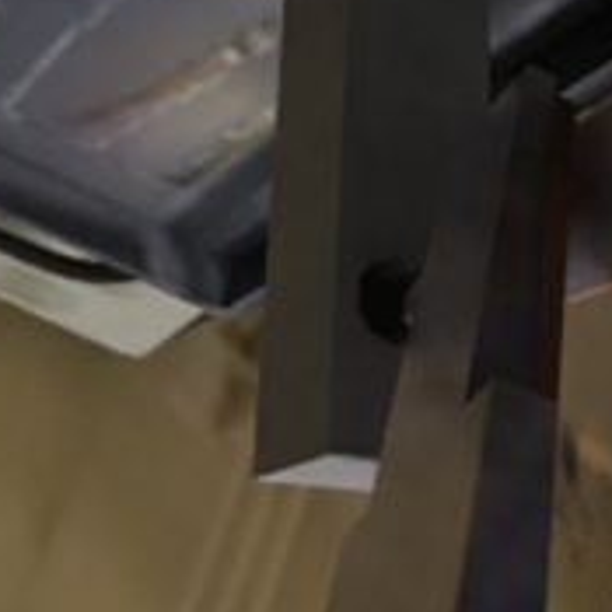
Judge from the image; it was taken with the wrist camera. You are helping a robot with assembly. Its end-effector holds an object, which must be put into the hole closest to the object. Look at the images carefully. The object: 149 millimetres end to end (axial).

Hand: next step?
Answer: Tilt the object's rear end 5° down in the image and 9° away from the camera, pivoting on its leading end. Move the object 3.1 mm up in the image and 0.9 mm away from the camera. Then guide it straight in.
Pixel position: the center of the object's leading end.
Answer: (430, 311)
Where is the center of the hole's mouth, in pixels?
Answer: (396, 299)
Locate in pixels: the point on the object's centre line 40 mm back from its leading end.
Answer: (588, 214)
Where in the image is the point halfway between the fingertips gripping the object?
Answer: (605, 177)
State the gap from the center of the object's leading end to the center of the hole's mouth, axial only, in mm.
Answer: 6.9 mm
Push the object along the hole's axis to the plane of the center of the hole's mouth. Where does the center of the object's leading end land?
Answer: (400, 323)
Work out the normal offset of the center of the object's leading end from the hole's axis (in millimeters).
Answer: 3.2 mm
